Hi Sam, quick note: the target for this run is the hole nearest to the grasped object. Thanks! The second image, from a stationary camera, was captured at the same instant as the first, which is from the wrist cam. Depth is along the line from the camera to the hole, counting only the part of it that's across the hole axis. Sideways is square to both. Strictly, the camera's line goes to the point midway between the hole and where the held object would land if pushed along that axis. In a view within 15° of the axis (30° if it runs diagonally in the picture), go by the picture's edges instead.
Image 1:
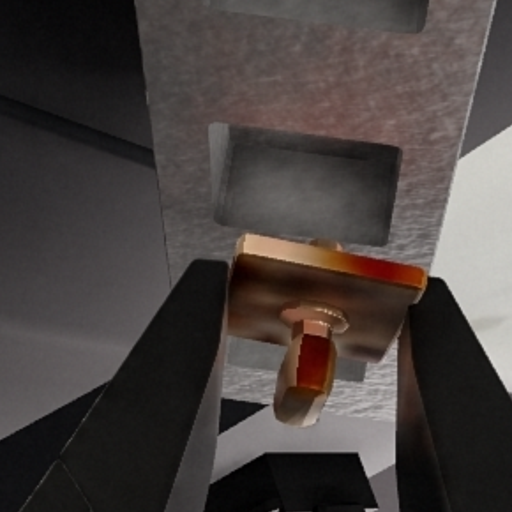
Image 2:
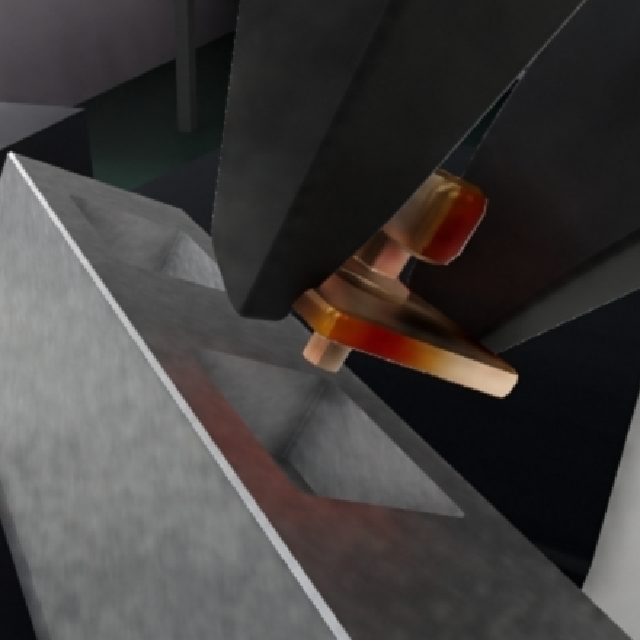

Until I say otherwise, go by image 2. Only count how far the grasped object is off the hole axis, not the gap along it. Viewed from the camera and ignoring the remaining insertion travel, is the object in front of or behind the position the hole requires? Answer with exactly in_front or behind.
in_front
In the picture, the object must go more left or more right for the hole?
More right
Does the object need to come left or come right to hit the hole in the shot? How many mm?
Right, 2.9 mm
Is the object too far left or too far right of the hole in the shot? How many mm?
Left, 2.9 mm
